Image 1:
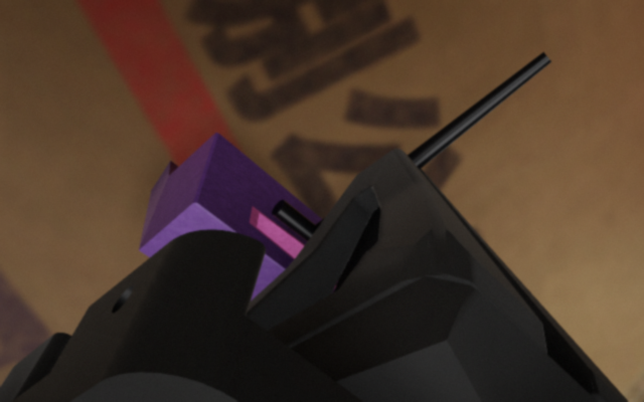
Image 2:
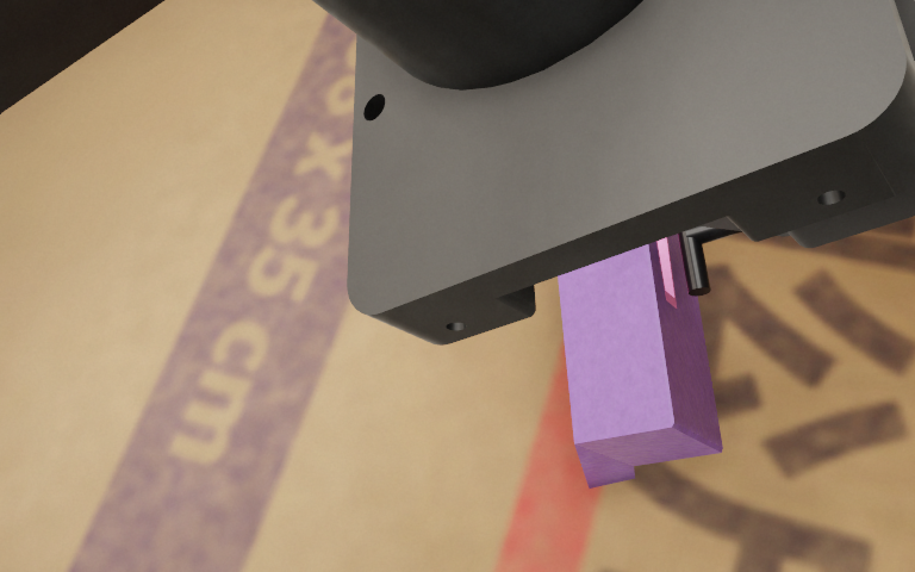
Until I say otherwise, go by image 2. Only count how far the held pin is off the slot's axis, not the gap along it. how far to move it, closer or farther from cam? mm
closer, 1.3 mm
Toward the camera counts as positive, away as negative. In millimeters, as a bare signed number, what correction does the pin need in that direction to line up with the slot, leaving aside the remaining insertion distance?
1.3
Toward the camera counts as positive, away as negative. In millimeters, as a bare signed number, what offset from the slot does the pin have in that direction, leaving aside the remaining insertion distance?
-1.3
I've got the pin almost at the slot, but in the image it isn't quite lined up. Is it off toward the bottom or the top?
bottom
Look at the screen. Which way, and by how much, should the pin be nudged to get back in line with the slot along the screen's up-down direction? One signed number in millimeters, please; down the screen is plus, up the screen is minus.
-1.7 mm
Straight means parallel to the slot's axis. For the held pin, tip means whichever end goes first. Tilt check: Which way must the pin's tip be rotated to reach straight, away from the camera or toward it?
The tip must be rotated 2° away from the camera.
